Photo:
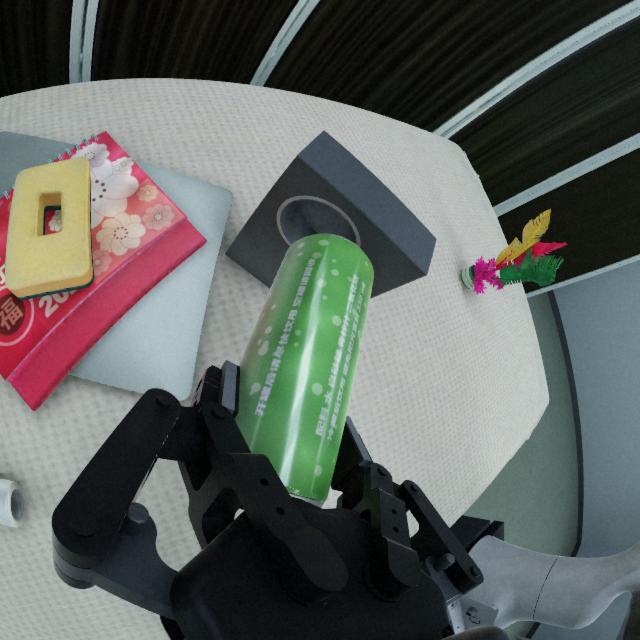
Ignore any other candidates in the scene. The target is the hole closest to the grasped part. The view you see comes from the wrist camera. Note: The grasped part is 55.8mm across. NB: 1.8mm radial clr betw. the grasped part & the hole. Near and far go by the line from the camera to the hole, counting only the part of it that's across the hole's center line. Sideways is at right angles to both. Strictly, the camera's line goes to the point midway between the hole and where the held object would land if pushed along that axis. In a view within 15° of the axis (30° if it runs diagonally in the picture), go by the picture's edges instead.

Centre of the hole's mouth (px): (316, 233)
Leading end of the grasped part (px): (330, 262)
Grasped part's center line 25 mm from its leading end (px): (321, 292)
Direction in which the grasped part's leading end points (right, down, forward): [0.23, -0.81, 0.54]
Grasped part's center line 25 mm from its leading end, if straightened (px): (314, 292)
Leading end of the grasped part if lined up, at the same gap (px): (299, 259)

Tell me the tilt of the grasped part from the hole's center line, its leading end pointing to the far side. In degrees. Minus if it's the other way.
+7

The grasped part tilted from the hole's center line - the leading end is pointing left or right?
Left

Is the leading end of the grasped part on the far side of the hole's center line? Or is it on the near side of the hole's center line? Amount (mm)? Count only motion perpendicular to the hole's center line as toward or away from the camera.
Near side, 14.6 mm

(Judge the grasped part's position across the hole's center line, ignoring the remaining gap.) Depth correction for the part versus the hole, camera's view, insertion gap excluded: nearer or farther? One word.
farther
